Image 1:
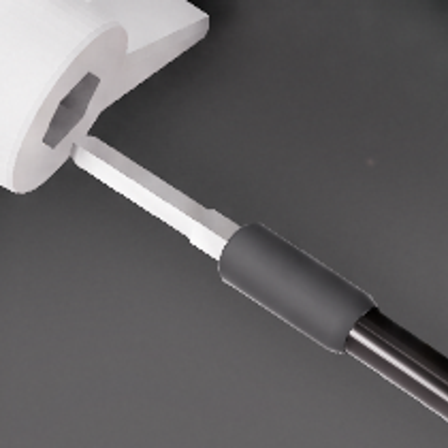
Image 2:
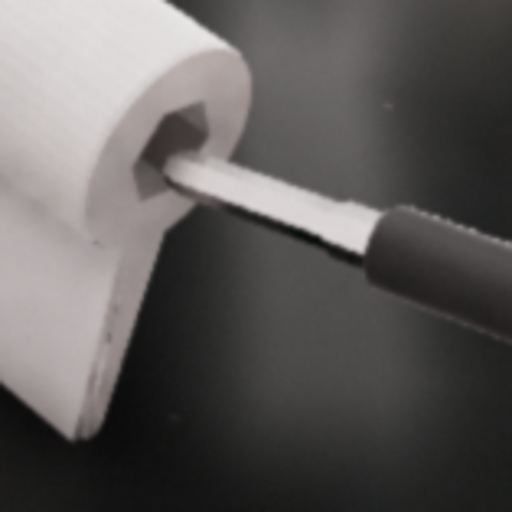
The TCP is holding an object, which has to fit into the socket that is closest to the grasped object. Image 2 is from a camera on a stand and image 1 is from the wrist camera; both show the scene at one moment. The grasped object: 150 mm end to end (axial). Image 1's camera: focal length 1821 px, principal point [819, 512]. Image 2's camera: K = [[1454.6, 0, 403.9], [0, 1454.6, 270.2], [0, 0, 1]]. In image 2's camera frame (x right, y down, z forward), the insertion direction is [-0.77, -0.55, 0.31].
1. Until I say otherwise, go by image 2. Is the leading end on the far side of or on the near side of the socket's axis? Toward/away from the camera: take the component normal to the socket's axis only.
Near side
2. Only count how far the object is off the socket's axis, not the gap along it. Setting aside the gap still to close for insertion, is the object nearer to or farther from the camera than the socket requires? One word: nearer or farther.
nearer
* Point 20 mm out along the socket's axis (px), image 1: [242, 217]
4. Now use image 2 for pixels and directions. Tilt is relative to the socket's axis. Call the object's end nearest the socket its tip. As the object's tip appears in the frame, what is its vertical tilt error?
Tip tilted down
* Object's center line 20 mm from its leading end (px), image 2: [377, 244]
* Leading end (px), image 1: [78, 145]
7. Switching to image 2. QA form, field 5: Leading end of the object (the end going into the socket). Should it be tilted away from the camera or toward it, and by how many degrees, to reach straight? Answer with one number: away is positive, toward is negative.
-4°
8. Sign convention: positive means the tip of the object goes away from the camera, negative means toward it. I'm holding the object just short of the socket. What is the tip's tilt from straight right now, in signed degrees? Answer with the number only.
4
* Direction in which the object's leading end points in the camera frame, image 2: [-0.87, -0.33, 0.36]
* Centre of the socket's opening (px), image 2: [171, 151]
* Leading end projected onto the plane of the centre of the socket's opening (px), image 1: [58, 133]
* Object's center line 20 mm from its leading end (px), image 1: [234, 250]
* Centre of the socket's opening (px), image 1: [71, 110]
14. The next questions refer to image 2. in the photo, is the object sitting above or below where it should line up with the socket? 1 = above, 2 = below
2
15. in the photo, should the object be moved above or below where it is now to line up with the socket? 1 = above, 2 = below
1
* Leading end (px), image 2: [172, 167]
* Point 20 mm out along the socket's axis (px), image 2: [348, 279]
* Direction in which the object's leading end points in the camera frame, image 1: [-0.83, -0.55, 0.06]
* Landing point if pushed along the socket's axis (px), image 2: [152, 153]
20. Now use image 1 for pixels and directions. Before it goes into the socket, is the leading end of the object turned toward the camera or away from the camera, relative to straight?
away
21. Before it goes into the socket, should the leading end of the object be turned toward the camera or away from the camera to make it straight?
toward
